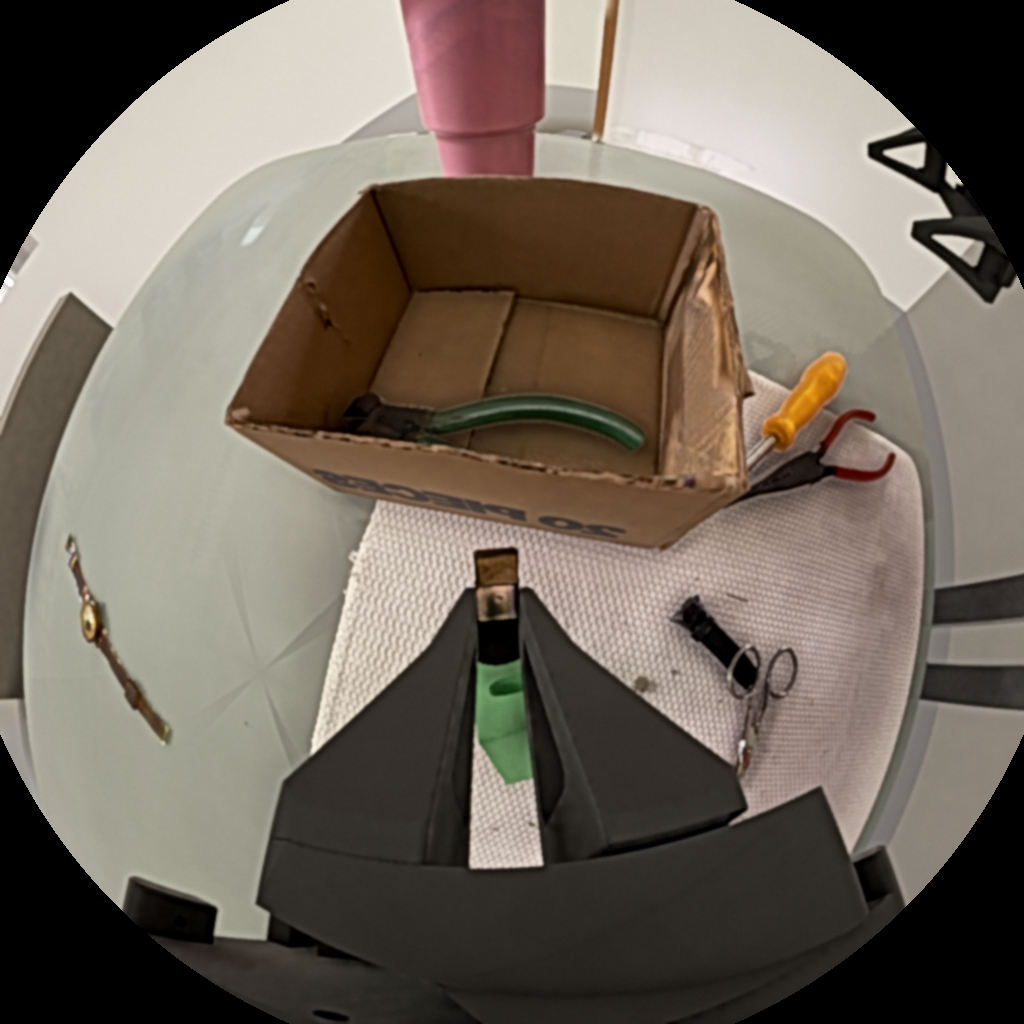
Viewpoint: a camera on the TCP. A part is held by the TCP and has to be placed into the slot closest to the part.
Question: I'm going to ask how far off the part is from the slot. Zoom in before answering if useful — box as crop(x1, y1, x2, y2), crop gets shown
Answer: crop(350, 490, 590, 730)
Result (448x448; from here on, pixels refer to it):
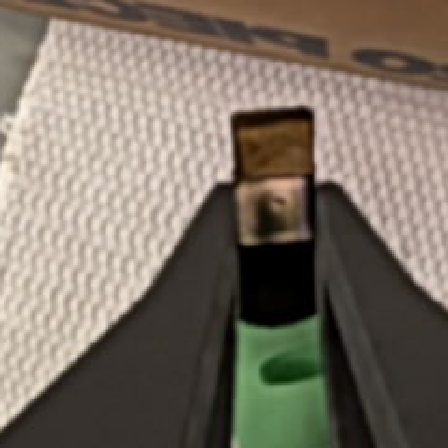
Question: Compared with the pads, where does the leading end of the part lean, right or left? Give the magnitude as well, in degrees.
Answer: Right, 1.7°
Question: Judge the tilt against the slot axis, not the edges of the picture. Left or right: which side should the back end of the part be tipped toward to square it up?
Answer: Left
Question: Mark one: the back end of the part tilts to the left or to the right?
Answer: right
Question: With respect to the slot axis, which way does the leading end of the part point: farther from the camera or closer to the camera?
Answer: Farther
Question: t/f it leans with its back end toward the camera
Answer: true
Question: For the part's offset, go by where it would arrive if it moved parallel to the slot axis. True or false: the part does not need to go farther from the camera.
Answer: True
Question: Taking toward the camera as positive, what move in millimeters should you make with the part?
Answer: 6 mm
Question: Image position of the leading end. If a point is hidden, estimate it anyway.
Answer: (280, 321)
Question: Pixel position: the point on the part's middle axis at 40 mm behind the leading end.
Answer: (272, 117)
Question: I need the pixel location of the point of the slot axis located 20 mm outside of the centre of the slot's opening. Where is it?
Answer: (291, 272)
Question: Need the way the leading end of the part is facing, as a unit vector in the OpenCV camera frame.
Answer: [0.01, 0.92, 0.39]
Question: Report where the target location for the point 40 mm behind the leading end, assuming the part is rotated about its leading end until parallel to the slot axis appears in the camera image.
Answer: (200, 124)
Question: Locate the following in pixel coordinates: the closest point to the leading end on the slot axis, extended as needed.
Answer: (315, 334)
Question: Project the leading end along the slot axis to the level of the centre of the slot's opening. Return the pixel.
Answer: (290, 344)
